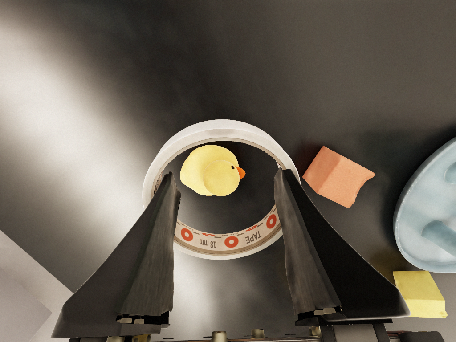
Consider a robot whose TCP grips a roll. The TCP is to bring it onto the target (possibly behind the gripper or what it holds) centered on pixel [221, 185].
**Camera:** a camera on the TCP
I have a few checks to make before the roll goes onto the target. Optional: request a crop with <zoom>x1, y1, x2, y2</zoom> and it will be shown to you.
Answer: <zoom>130, 70, 360, 300</zoom>
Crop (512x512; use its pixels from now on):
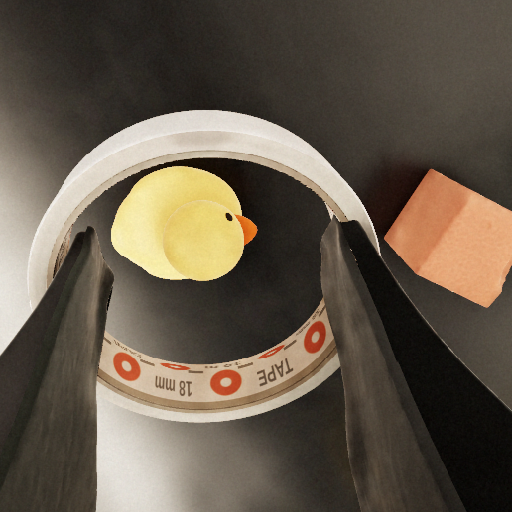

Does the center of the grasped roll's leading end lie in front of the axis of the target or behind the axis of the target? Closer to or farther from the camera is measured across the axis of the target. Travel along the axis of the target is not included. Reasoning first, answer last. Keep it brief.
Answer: Leading end at (206, 264), target at (203, 256)
Gap along the axis ≈ 14.2 mm
Pushed straight on, it lands at (204, 244)
Its miss has a component of 12.1 px toward the viewer
Scale that way ≈ 2.83 px/mm
Offset = 12.1 / 2.83 = 4.3 mm
Final answer: in front

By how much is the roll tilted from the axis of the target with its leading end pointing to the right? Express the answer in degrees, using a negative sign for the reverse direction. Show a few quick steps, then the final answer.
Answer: Leading end at (206, 264)
10 mm back along its center line: (207, 284)
If it were straight, that would be at (207, 281)
The difference has a component of 0.6 px to the right
At about 3.72 px/mm, that's 0.6 / 3.72 = 0.2 mm
Its rear end leans asin(0.2 / 10) = 1° that way, so its leading end points to the left
Final answer: -1

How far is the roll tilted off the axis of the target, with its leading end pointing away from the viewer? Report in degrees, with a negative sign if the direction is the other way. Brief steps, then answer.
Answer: Leading end at (206, 264)
10 mm back along its center line: (207, 284)
If it were straight, that would be at (207, 281)
The difference has a component of 3.3 px away from the viewer
At about 3.28 px/mm, that's 3.3 / 3.28 = 1.0 mm
Its rear end leans asin(1.0 / 10) = 6° that way, so its leading end points toward the viewer
Final answer: -6
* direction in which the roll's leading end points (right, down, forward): [-0.08, -0.45, 0.89]
